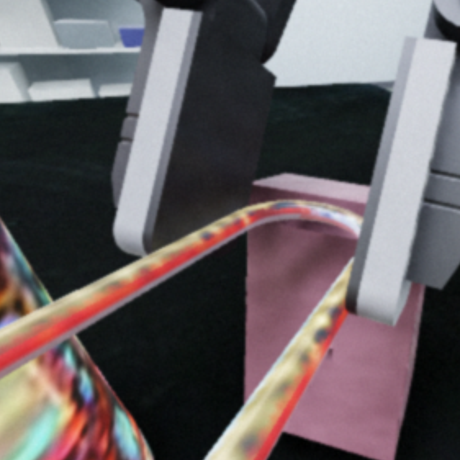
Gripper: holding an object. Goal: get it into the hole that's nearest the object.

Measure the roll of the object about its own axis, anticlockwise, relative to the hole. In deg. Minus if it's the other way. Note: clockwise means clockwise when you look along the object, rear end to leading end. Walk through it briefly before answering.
Across its leading end, its midline runs from (306, 204) to (358, 217)
Matched to the hole, that would run from (305, 206) to (358, 215)
So it's rolled about 4° clockwise
Answer: -4

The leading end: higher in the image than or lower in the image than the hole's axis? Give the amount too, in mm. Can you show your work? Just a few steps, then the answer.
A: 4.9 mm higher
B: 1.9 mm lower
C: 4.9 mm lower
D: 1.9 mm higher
Leading end at (331, 210), hole at (336, 225)
Gap along the axis ≈ 5.0 mm
Pushed straight in, it lands at (339, 206)
Its miss has a component of 19.3 px toward the top of the picture
Scale that way ≈ 3.97 px/mm
Offset = 19.3 / 3.97 = 4.9 mm
Answer: A

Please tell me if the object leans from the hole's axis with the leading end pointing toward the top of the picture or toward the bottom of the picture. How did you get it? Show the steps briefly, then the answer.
Leading end at (331, 210)
50 mm back along its center line: (137, 389)
If it were straight, that would be at (125, 344)
The difference has a component of 47.7 px toward the bottom of the picture
At about 9.93 px/mm, that's 47.7 / 9.93 = 4.8 mm
Its rear end leans asin(4.8 / 50) = 6° that way, so its leading end points toward the top of the picture
Answer: Up

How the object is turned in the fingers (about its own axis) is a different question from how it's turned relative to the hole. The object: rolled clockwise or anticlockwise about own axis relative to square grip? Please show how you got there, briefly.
Across its leading end, its midline runs from (306, 204) to (358, 217)
Square in the fingers, that would run from (305, 205) to (358, 216)
So it's rolled about 2° clockwise
Answer: Clockwise

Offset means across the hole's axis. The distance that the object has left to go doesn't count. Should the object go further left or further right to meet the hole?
left

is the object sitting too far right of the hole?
yes

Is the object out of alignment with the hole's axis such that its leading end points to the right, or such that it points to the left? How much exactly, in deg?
0°
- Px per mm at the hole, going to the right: 3.9
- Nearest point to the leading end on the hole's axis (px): (329, 231)
